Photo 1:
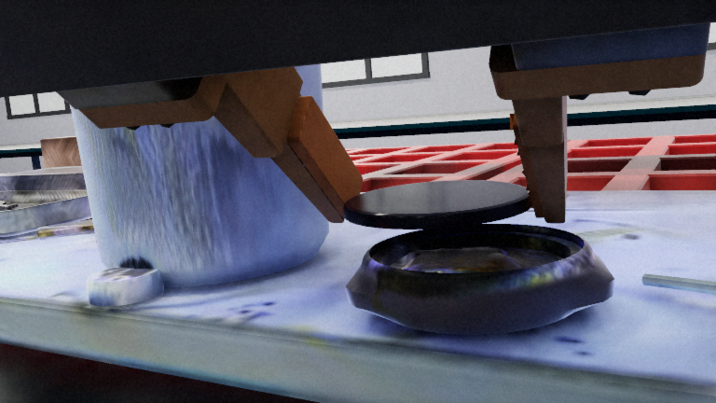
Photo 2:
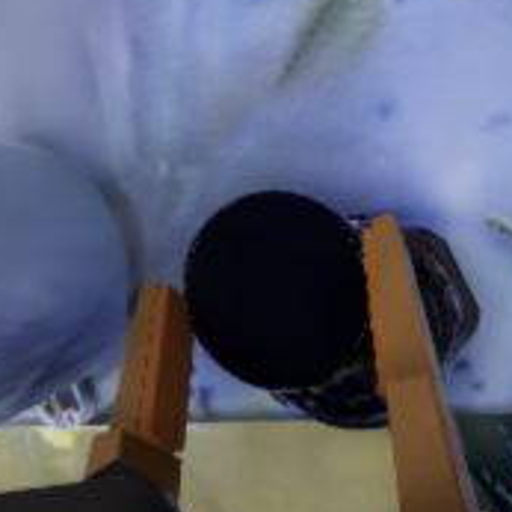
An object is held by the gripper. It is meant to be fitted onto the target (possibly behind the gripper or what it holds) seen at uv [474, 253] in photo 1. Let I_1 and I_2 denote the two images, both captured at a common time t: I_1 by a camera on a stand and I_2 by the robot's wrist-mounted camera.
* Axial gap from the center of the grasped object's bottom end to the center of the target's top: 8.1 mm
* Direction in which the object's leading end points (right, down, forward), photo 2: [0.33, -0.20, 0.92]
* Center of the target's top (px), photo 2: [348, 328]
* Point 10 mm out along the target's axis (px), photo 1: [471, 208]
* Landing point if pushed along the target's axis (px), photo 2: [288, 287]
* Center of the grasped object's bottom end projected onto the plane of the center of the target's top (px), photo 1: [439, 240]
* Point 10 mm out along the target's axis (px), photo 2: [338, 338]

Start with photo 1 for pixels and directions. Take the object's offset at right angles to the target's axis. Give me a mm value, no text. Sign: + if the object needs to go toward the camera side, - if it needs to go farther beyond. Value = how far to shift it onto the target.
15.0

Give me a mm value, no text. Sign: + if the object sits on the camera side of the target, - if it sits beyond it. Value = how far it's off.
-15.0
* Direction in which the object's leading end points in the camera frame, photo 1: [0.09, 0.98, 0.18]
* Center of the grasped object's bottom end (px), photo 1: [436, 207]
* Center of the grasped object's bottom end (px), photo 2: [276, 292]

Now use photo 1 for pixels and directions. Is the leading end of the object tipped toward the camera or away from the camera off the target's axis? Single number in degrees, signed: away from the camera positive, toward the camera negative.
2

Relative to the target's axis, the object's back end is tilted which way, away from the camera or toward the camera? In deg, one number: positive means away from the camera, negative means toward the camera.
-2

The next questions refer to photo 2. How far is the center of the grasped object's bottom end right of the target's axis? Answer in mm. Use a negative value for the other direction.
-14.5

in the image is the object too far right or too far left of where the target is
too far left
